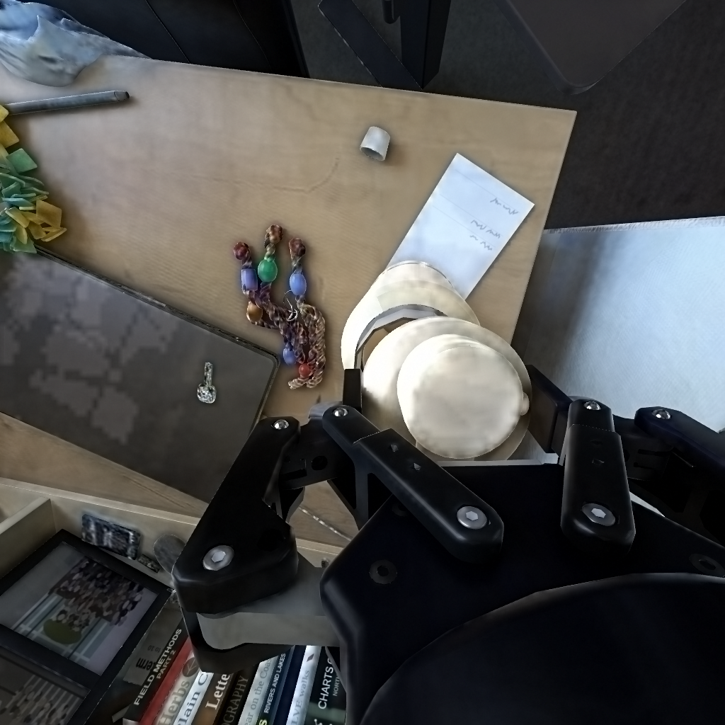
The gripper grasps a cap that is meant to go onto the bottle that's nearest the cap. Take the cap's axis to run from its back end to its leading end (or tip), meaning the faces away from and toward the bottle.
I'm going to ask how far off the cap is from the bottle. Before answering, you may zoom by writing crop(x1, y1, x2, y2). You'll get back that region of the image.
crop(250, 170, 550, 470)
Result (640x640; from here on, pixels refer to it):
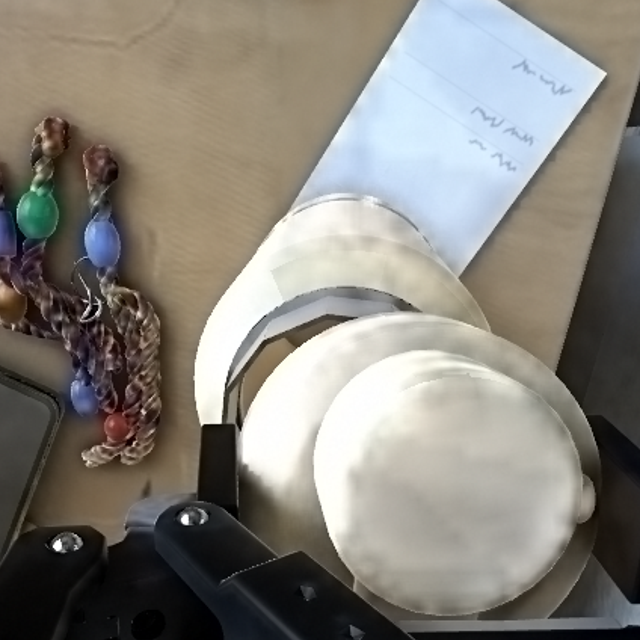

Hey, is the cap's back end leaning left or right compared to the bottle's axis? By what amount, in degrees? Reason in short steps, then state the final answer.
Leading end at [395, 472]
30 mm back along its center line: [426, 521]
If it were straight, that would be at [406, 536]
The difference has a component of 21.1 px right
At about 5.62 px/mm, that's 21.1 / 5.62 = 3.8 mm
Its back end leans asin(3.8 / 30) = 7° that way, so its leading end points left
=> 7° right

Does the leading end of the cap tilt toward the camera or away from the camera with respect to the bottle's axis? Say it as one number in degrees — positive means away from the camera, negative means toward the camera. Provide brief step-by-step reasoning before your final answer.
Leading end at [395, 472]
30 mm back along its center line: [426, 521]
If it were straight, that would be at [406, 536]
The difference has a component of 13.1 px toward the camera
At about 4.97 px/mm, that's 13.1 / 4.97 = 2.6 mm
Its back end leans asin(2.6 / 30) = 5° that way, so its leading end points away from the camera
=> 5

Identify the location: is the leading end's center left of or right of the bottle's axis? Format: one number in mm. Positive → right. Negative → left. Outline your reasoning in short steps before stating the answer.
Leading end at [395, 472], bottle at [342, 439]
Gap along the axis ≈ 23.8 mm
Pushed straight on, it lands at [389, 435]
Its miss has a component of 46.5 px right
Scale that way ≈ 4.08 px/mm
Offset = 46.5 / 4.08 = 11.4 mm
=> 11.4
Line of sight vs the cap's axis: 20°
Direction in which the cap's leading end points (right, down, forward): [0.01, -0.22, 0.98]
